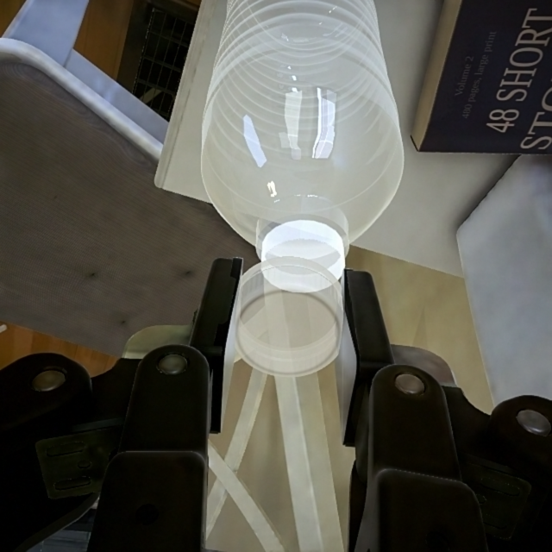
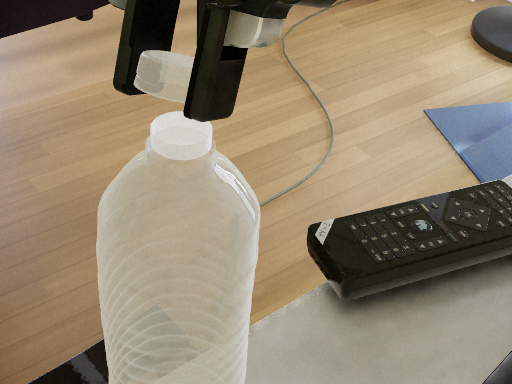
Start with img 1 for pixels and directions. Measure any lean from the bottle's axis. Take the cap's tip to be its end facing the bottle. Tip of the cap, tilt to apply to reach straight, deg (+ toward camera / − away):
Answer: 21°
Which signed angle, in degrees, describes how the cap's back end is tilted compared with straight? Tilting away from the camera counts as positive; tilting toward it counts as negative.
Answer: -21°
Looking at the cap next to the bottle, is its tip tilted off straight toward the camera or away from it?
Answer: Its tip is tilted off away from the camera.
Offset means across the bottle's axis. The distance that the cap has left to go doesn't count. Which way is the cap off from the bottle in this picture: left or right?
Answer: left
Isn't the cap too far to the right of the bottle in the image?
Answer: No
